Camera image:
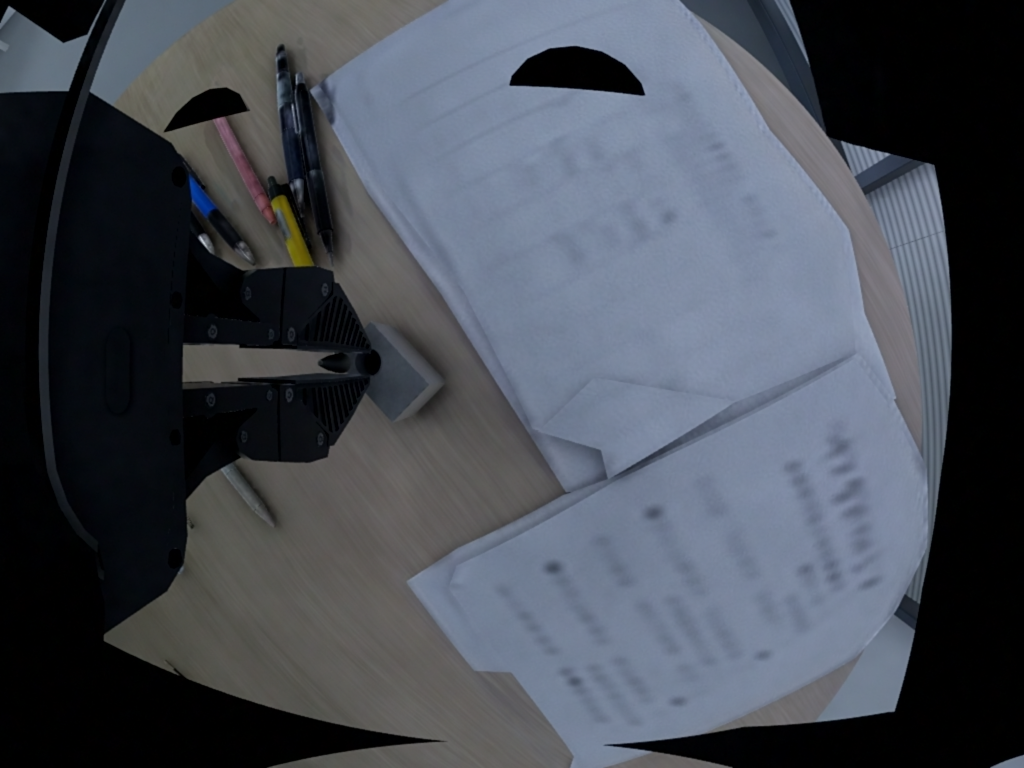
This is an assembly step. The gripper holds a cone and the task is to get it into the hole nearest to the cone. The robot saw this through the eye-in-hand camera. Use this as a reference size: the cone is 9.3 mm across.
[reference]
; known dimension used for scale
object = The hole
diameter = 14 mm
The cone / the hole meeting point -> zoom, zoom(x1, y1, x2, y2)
zoom(310, 320, 410, 420)
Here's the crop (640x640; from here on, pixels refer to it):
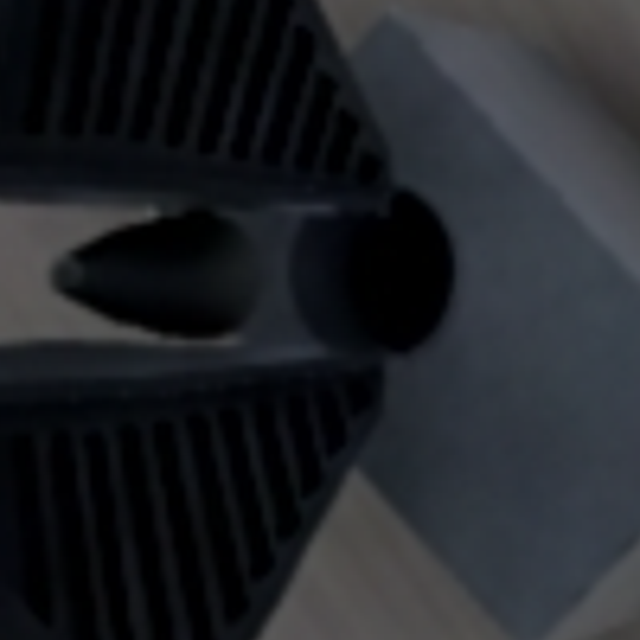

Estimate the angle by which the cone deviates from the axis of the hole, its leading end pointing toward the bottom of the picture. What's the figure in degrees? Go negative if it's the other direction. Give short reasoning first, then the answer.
Leading end at (206, 277)
20 mm back along its center line: (63, 275)
If it were straight, that would be at (75, 275)
The difference has a component of 0.6 px toward the top of the picture
At about 15.24 px/mm, that's 0.6 / 15.24 = 0.0 mm
Its back end leans asin(0.0 / 20) = 0° that way
Answer: 0

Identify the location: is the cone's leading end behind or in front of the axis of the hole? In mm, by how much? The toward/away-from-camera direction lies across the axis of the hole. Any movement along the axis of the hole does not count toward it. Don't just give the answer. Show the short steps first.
Leading end at (206, 277), hole at (370, 271)
Gap along the axis ≈ 15.9 mm
Pushed straight in, it lands at (295, 277)
Its miss has a component of 75.1 px away from the viewer
Scale that way ≈ 11.77 px/mm
Offset = 75.1 / 11.77 = 6.4 mm
Answer: behind, 6.4 mm

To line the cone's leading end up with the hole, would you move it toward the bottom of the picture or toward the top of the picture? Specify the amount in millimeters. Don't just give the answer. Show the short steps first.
Leading end at (206, 277), hole at (370, 271)
Gap along the axis ≈ 15.9 mm
Pushed straight in, it lands at (295, 277)
Its miss has a component of 7.8 px toward the bottom of the picture
Scale that way ≈ 13.07 px/mm
Offset = 7.8 / 13.07 = 0.6 mm
Answer: up, 0.6 mm

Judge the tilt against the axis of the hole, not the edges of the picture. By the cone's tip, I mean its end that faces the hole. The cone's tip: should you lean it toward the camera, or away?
away

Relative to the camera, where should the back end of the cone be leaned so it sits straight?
Toward the camera

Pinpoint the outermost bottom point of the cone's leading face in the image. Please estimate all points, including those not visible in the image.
(205, 341)

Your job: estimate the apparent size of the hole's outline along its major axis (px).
184 px

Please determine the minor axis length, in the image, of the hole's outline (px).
165 px

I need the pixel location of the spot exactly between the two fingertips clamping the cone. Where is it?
(209, 277)

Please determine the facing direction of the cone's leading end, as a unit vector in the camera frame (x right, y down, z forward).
[0.14, -0.03, 0.99]

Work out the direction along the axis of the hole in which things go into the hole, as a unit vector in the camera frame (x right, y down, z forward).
[0.09, -0.04, 1.00]

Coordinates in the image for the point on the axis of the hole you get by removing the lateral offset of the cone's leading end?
(285, 269)
